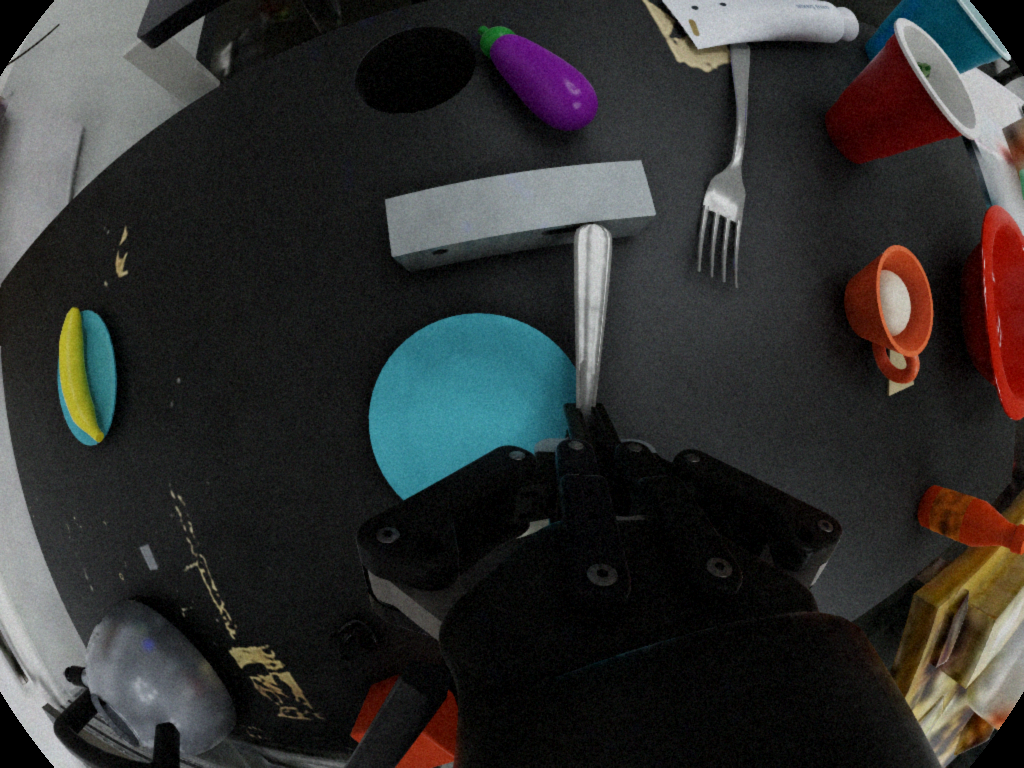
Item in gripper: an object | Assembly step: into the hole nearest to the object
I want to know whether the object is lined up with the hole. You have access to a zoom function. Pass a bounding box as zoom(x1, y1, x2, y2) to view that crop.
zoom(500, 160, 700, 360)
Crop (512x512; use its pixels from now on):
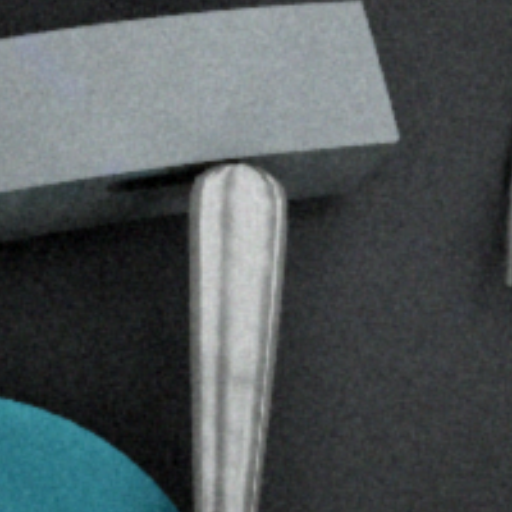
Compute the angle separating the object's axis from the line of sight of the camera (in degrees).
73°
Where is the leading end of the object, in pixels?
(240, 165)
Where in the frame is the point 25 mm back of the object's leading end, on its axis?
(235, 317)
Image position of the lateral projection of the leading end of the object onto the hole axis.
(180, 189)
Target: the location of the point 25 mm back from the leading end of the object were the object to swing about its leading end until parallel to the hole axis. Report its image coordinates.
(272, 315)
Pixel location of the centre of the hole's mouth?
(177, 178)
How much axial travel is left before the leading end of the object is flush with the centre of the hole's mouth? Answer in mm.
2.0 mm
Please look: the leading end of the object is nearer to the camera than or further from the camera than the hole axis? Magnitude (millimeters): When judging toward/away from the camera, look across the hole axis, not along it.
Nearer, 7.4 mm
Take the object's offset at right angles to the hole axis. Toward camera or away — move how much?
7.4 mm away from the camera.
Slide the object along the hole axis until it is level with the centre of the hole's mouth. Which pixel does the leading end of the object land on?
(237, 153)
